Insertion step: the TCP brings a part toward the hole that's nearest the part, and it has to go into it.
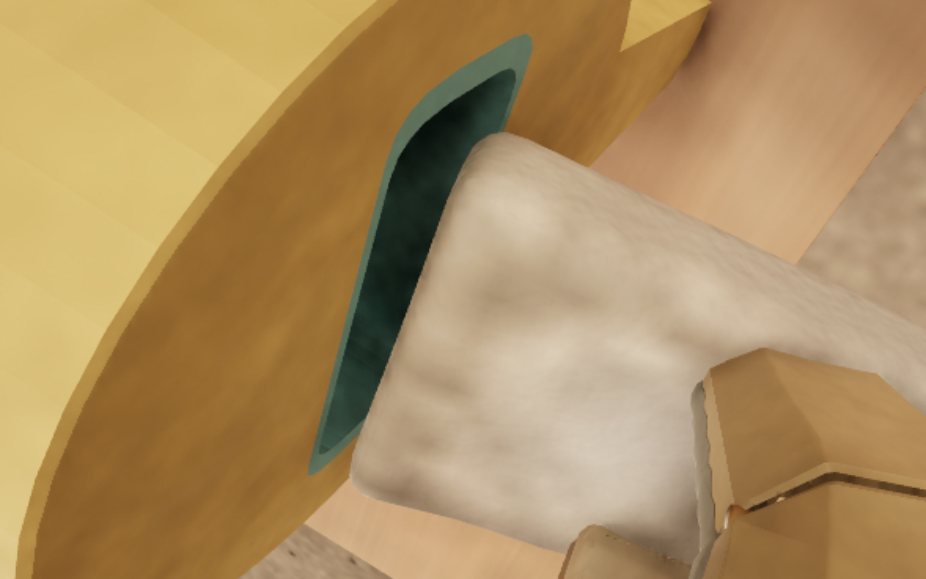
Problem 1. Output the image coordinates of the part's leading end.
(402, 320)
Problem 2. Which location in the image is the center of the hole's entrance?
(407, 283)
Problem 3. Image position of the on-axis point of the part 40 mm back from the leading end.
(637, 405)
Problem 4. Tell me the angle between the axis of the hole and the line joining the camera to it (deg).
74 deg
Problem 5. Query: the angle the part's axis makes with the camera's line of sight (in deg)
89 deg
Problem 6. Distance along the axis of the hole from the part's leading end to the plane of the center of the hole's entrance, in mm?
3 mm
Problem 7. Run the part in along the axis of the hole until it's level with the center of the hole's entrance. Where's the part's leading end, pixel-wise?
(387, 310)
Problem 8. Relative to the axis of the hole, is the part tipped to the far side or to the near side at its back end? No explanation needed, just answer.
far side
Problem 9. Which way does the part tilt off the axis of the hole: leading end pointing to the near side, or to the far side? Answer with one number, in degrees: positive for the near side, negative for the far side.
13
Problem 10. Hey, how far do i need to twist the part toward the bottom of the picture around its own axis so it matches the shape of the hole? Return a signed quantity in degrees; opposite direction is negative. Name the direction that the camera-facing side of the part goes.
4
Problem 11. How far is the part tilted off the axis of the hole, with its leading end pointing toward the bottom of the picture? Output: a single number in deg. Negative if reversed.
14
